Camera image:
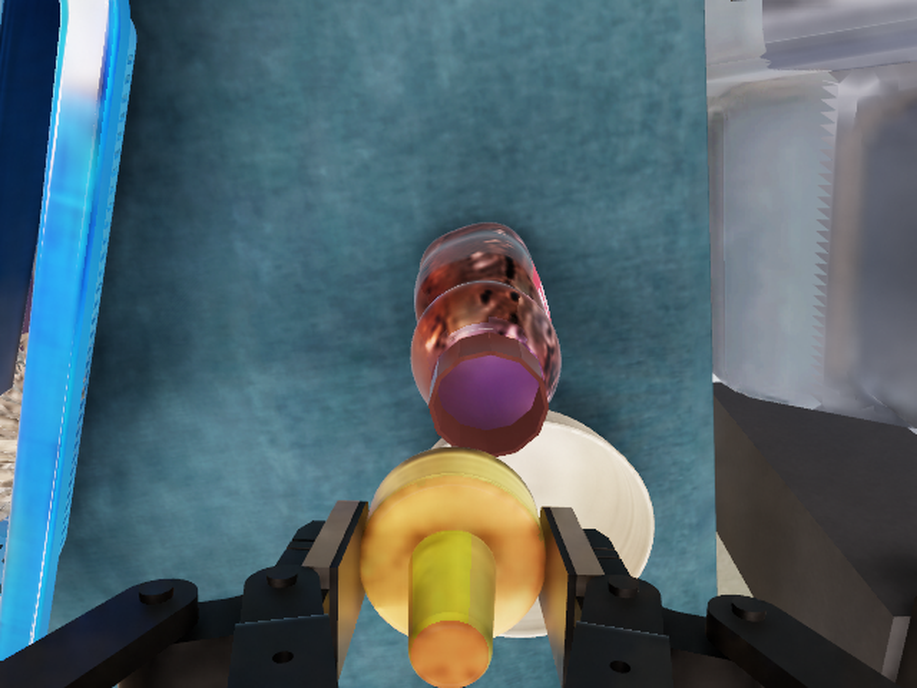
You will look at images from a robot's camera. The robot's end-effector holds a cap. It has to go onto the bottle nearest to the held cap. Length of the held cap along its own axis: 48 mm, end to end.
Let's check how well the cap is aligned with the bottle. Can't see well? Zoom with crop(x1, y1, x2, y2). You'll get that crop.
crop(240, 118, 810, 688)
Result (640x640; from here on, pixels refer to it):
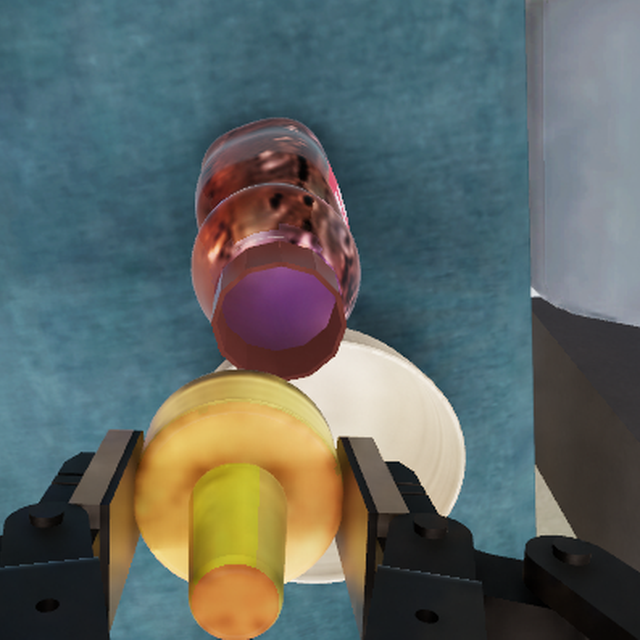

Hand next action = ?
Tilt the cap's tail end 9° further from the camera, pivoting on its leading end. Move the cap 10.0 mm to the right and 11.5 mm nearer to the camera. Then push it straight on.

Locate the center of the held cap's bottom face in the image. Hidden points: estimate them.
[239, 455]

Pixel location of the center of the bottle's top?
[279, 324]

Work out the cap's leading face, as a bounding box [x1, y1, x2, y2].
[145, 366, 333, 539]

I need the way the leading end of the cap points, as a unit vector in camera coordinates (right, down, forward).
[0.01, -0.21, 0.98]

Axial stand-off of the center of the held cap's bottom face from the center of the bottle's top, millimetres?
39.7 mm

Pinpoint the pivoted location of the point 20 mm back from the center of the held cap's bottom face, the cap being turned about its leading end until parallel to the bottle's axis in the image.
[237, 519]

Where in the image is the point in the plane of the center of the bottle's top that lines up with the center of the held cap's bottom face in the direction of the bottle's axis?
[241, 363]
